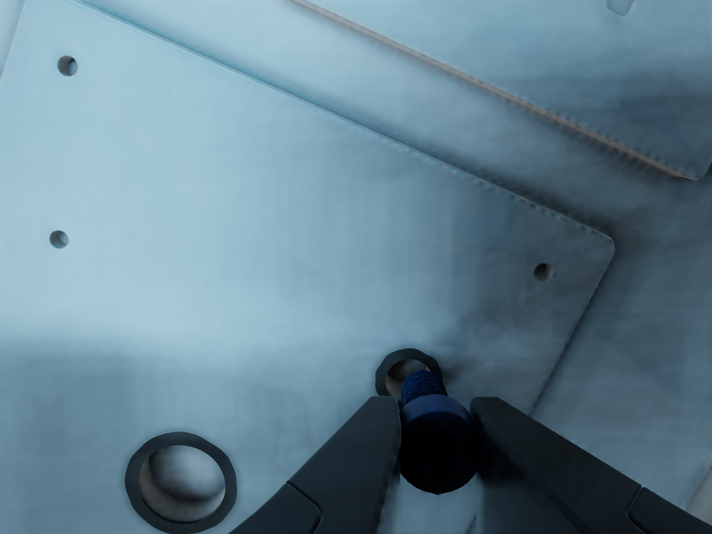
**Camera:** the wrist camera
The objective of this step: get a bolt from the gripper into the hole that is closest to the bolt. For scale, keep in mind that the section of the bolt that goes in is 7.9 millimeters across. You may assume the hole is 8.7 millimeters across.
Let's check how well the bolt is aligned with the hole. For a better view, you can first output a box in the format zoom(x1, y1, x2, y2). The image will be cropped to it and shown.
zoom(330, 310, 540, 520)
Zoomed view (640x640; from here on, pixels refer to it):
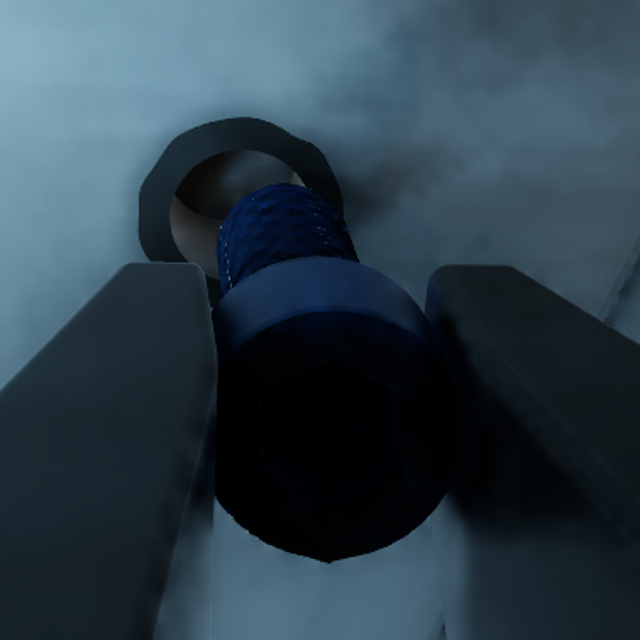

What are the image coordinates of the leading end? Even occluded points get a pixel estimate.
(282, 245)

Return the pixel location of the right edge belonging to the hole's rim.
(311, 201)

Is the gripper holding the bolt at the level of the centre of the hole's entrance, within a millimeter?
no

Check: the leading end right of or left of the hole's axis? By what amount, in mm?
2.1 mm right

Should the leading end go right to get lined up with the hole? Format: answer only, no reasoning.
no

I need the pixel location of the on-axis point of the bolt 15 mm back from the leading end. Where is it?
(305, 336)

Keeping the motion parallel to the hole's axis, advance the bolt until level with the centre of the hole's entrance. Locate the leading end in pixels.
(273, 207)

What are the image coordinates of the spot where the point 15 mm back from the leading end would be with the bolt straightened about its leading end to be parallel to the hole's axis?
(310, 361)

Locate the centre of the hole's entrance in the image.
(240, 216)

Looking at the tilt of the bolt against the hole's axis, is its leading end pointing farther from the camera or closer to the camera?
farther

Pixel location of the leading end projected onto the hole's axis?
(248, 254)

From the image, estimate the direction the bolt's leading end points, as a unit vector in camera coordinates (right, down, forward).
[0.01, -0.14, 0.99]
